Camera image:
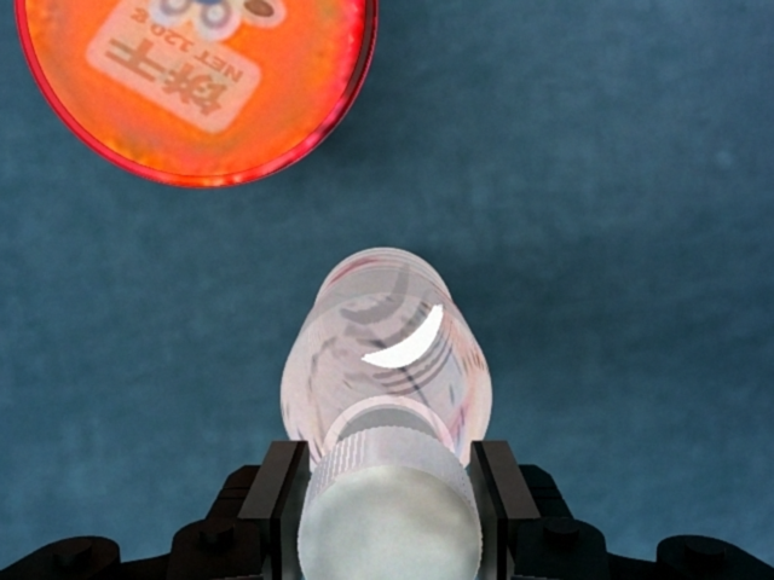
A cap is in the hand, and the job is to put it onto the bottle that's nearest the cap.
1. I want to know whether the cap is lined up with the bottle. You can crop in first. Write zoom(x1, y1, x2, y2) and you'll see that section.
zoom(200, 240, 540, 580)
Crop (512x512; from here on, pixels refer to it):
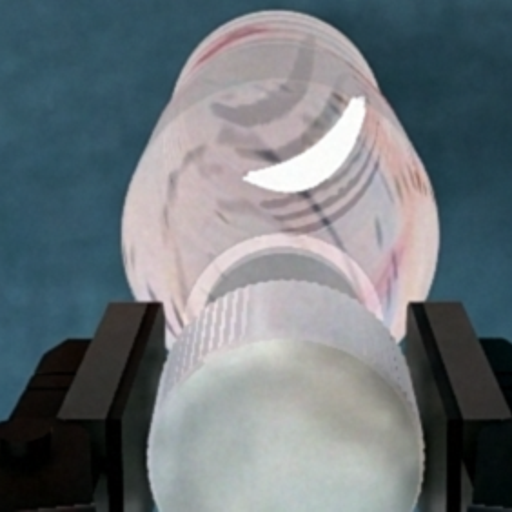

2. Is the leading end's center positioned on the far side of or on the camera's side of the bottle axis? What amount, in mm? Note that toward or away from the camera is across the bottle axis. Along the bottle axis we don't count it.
camera's side, 4.2 mm

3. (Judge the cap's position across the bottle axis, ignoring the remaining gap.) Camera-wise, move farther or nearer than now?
Farther
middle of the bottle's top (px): (283, 332)
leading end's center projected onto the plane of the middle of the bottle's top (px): (282, 307)
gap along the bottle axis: 34.0 mm
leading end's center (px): (285, 399)
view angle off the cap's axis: 25 deg
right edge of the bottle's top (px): (385, 328)
